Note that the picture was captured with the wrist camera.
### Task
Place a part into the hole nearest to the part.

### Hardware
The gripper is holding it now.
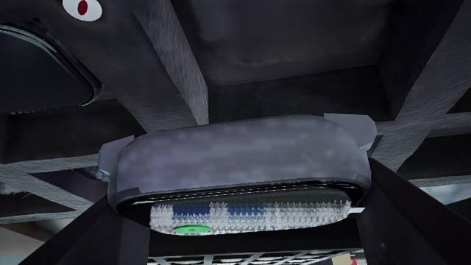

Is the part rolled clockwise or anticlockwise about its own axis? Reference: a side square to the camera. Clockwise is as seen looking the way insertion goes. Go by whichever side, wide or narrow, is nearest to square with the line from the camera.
anticlockwise
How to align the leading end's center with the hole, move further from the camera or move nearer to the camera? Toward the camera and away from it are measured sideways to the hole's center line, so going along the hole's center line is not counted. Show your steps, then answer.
Leading end at [239, 150], hole at [299, 78]
Gap along the axis ≈ 17.9 mm
Pushed straight in, it lands at [235, 79]
Its miss has a component of 7.1 px nearer to the camera
Scale that way ≈ 2.42 px/mm
Offset = 7.1 / 2.42 = 2.9 mm
So: further
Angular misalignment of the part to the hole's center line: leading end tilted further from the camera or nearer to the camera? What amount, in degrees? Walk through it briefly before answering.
If it were straight, the part would be seen about 67° from end-on
It's seen about 67° from end-on
Its back end leans 67 - 67 = 0°
So: 0 degrees
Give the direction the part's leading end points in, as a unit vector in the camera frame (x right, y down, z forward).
[-0.04, -0.90, 0.44]
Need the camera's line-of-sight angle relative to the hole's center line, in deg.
56
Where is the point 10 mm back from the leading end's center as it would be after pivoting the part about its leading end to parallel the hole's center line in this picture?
[242, 196]
